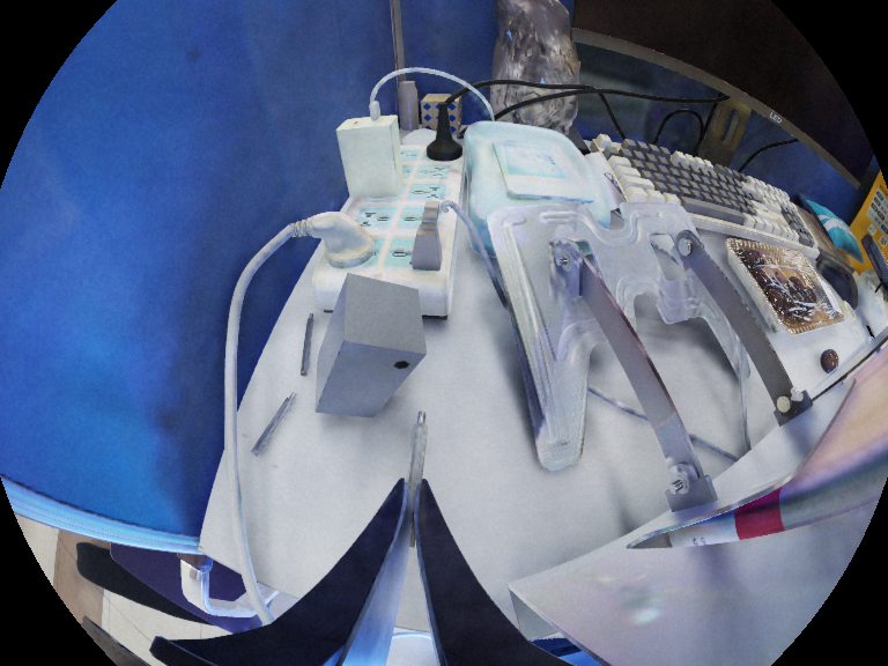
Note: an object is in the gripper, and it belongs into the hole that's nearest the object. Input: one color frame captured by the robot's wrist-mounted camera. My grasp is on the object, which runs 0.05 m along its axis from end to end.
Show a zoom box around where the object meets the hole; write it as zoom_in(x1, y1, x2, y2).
zoom_in(300, 320, 520, 540)
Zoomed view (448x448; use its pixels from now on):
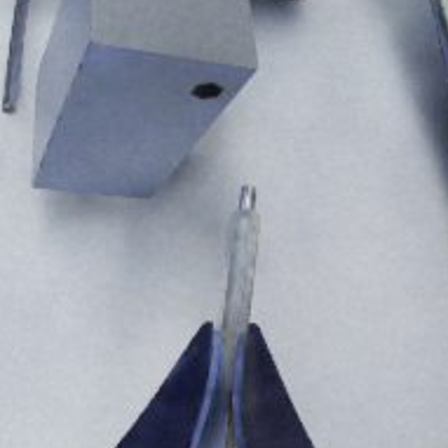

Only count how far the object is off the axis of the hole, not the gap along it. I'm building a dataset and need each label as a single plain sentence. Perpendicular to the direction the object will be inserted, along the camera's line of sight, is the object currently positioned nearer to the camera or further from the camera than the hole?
It is positioned nearer to the camera.

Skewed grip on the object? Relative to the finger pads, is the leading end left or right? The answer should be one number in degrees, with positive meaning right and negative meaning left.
5

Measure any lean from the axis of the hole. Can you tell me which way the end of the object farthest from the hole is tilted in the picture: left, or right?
Left

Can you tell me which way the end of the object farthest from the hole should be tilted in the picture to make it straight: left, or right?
Right

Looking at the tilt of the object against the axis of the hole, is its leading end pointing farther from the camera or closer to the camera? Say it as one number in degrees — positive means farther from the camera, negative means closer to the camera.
7

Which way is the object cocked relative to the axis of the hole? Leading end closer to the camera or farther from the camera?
farther

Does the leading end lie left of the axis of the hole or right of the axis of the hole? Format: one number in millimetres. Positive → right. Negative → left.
6.0

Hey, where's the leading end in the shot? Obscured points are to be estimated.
[249, 188]

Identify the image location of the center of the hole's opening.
[207, 91]

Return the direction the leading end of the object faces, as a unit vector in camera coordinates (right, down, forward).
[0.08, -0.73, 0.68]

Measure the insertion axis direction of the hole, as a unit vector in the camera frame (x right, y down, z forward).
[-0.15, -0.81, 0.57]

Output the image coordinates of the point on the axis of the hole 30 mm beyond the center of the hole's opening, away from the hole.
[221, 229]

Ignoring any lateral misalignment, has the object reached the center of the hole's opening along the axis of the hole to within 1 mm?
no

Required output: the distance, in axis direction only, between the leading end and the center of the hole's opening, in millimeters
24.2

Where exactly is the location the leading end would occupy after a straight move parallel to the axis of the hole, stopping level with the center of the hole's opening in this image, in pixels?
[235, 77]
